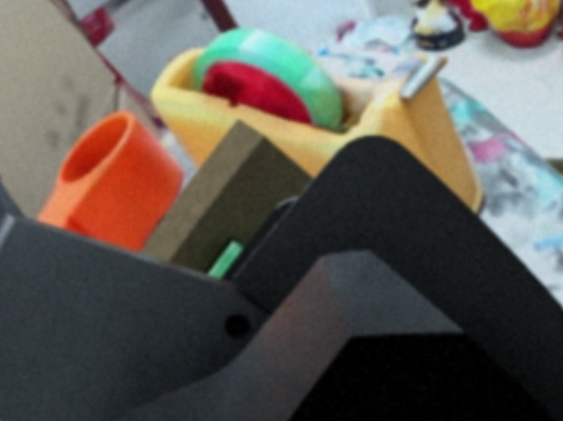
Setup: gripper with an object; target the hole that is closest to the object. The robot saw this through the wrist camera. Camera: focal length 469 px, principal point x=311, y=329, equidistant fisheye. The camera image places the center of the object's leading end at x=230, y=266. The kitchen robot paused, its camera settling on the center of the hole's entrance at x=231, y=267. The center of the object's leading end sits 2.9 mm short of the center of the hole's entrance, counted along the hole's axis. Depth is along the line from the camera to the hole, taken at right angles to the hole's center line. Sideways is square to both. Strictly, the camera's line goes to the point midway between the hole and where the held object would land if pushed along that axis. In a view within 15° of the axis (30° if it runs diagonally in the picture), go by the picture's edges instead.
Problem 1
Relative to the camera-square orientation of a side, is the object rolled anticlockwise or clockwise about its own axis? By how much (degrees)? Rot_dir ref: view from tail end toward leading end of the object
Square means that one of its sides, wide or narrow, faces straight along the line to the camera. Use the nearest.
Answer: 15 deg anticlockwise
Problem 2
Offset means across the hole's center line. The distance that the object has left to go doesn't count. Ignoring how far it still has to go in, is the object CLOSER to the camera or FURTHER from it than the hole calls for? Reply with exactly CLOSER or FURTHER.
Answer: CLOSER
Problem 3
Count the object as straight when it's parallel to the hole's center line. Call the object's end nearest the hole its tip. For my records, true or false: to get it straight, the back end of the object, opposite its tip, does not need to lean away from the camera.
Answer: True
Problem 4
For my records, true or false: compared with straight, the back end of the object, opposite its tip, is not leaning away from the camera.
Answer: False
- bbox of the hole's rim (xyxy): [196, 236, 264, 296]
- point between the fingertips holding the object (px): x=300, y=331
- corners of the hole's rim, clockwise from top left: x=230, y=236, x=264, y=255, x=233, y=296, x=196, y=281
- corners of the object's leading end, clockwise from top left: x=232, y=240, x=259, y=251, x=229, y=290, x=200, y=283
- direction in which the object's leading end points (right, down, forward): [-0.68, -0.66, 0.32]
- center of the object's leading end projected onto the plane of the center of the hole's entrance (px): x=227, y=262
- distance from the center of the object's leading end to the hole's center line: 3.7 mm
